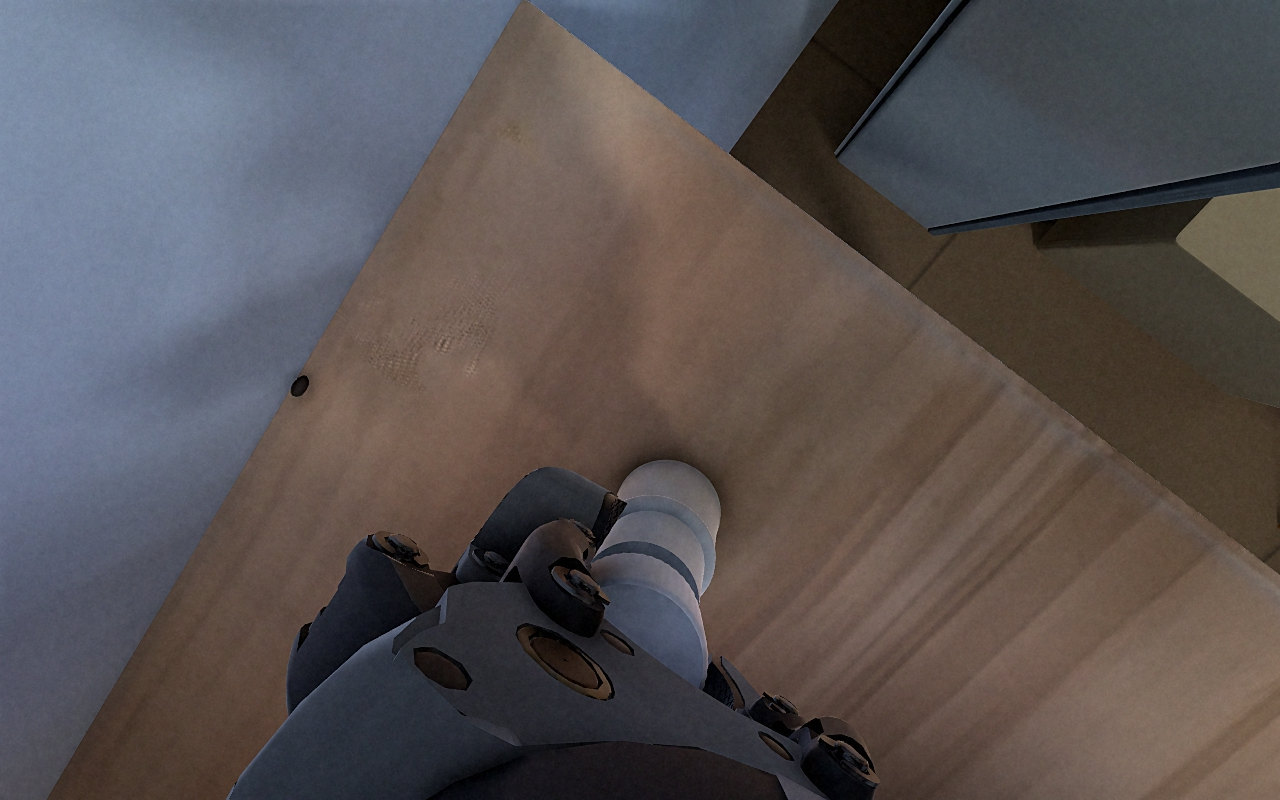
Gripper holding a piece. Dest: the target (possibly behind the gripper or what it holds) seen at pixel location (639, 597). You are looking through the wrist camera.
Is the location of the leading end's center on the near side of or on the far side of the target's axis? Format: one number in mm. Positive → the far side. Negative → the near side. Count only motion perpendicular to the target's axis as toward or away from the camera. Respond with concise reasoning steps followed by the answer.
Leading end at (629, 624), target at (639, 597)
Gap along the axis ≈ 10.5 mm
Pushed straight on, it lands at (635, 604)
Its miss has a component of 7.5 px to the far side
Scale that way ≈ 3.39 px/mm
Offset = 7.5 / 3.39 = 2.2 mm
Answer: 2.2

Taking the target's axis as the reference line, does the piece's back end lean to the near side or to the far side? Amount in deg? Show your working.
If it were straight, the piece would be seen about 31° from end-on
It's seen about 19° from end-on
Its back end leans 31 - 19 = 12° to the near side, so its leading end points to the far side
Answer: 12° to the near side

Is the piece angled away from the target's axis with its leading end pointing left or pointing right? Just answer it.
left
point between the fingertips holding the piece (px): (621, 632)
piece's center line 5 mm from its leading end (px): (628, 631)
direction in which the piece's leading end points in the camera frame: [0.02, -0.01, 1.00]
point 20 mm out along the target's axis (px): (625, 637)
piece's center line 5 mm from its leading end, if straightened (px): (625, 635)
